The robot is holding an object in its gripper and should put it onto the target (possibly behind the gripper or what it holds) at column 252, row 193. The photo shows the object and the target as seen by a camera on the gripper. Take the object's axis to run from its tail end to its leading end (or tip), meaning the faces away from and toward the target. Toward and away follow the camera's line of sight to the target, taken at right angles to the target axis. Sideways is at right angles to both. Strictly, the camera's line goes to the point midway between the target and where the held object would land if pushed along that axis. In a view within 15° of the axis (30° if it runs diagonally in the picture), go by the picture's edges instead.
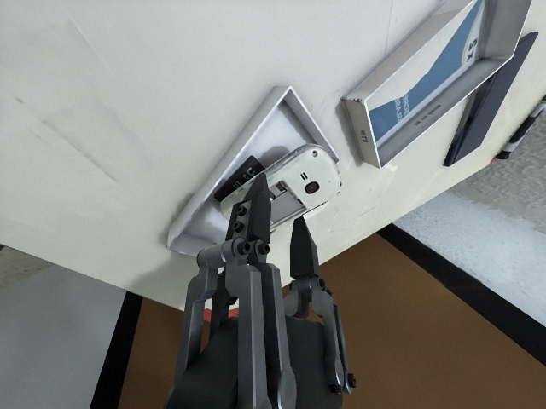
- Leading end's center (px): [279, 192]
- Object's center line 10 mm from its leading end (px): [281, 199]
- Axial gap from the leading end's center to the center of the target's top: 18.1 mm
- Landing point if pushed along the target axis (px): [271, 183]
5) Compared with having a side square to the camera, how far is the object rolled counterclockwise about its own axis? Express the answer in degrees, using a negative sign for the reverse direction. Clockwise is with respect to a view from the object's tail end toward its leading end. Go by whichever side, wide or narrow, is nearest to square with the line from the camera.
22
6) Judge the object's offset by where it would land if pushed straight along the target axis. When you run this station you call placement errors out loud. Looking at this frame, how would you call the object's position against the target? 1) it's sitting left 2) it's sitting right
2
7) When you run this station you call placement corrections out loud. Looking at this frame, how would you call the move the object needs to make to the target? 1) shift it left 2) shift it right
1
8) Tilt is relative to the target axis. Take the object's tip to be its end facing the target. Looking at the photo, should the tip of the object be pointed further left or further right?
It should be pointed further left.
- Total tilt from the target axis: 16 deg
